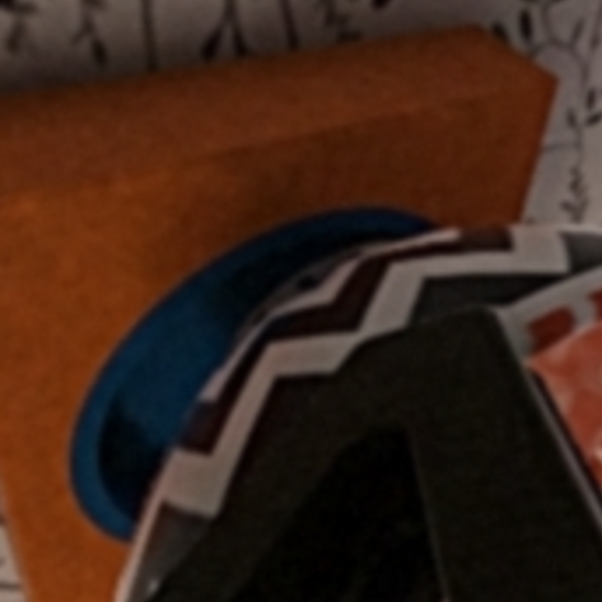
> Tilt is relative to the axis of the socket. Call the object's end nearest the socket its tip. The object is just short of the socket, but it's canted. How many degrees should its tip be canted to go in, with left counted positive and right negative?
+3.3°
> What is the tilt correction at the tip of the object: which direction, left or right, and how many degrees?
Left, 3.3°
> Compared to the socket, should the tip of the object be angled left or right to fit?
Left.
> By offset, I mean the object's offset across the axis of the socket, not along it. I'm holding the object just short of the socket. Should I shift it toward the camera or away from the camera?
I should shift it away from the camera.
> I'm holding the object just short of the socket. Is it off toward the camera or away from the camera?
It's off toward the camera.
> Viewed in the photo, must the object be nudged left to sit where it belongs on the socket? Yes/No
Yes
